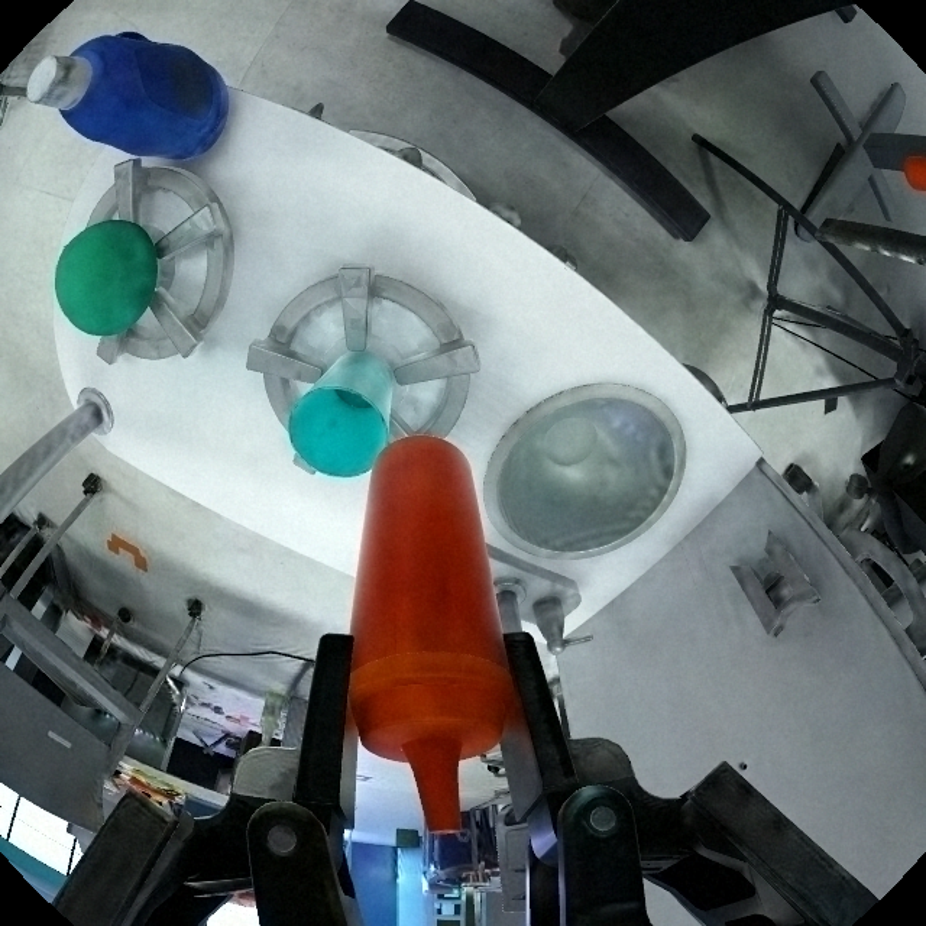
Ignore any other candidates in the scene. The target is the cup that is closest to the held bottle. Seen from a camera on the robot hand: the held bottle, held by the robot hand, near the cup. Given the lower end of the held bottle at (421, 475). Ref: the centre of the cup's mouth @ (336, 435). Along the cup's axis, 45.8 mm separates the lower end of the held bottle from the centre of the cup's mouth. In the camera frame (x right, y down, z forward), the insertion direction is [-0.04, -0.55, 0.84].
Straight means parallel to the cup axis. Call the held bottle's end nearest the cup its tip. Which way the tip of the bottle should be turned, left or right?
It should be turned to the right.

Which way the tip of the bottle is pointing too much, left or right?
It points too much to the left.

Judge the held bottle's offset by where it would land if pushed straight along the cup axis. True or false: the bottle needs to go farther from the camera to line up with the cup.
True

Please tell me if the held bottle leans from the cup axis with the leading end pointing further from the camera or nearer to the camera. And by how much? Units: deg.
1° nearer

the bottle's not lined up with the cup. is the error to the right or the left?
to the right

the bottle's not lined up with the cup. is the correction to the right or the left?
to the left

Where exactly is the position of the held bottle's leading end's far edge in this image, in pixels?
(408, 511)

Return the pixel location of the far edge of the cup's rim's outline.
(329, 474)

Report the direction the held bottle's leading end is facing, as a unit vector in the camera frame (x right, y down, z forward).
[-0.06, -0.57, 0.82]

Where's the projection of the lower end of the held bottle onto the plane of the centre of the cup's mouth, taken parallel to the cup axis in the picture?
(426, 416)

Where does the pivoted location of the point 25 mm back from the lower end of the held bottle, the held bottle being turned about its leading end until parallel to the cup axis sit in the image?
(418, 523)

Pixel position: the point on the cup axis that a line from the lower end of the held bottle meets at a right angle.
(311, 496)

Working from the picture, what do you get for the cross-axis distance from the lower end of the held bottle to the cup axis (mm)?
42.8
